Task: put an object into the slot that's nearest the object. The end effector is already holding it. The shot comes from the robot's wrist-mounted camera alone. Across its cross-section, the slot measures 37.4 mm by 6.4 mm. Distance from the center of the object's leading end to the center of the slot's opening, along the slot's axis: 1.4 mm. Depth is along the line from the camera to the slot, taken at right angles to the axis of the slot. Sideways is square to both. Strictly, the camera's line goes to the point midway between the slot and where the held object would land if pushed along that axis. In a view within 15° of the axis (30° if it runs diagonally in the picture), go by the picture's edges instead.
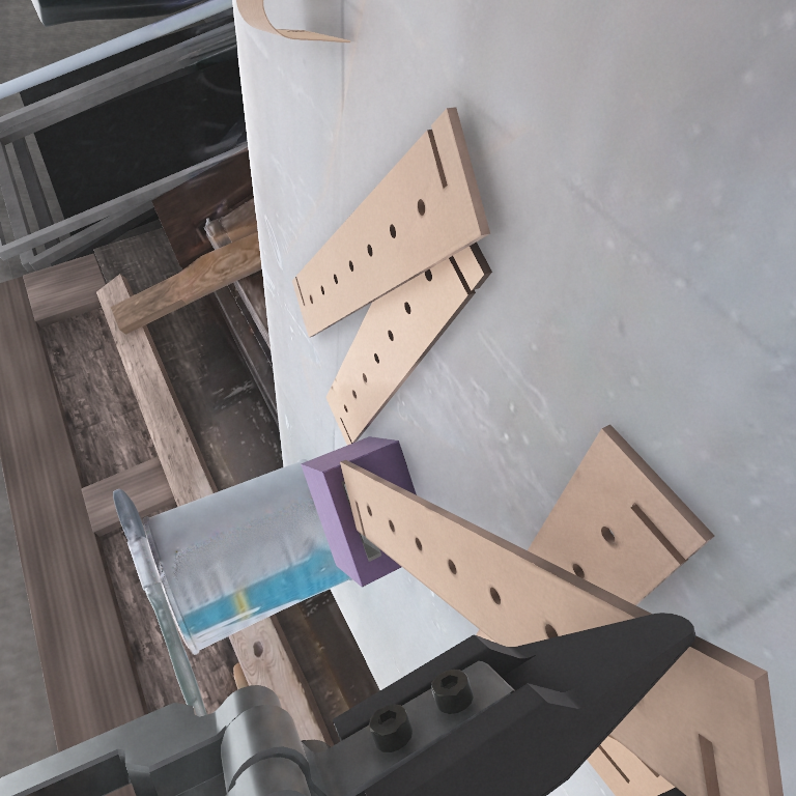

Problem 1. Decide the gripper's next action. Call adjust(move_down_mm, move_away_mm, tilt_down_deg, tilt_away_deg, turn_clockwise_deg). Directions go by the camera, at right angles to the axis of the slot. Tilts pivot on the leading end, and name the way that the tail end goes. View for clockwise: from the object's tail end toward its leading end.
adjust(7.8, 10.4, -4, -2, -4)
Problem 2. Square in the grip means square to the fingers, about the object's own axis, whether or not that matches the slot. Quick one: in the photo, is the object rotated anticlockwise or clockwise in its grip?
It's rotated clockwise in its grip.
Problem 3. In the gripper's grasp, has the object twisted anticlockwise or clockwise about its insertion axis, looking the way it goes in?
Clockwise
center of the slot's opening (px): (361, 519)
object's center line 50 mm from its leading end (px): (393, 523)
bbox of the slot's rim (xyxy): [343, 479, 380, 558]
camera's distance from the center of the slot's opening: 28.1 cm
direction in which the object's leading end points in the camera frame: [-0.40, -0.06, 0.91]
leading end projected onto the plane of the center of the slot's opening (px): (350, 495)
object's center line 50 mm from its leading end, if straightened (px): (393, 513)
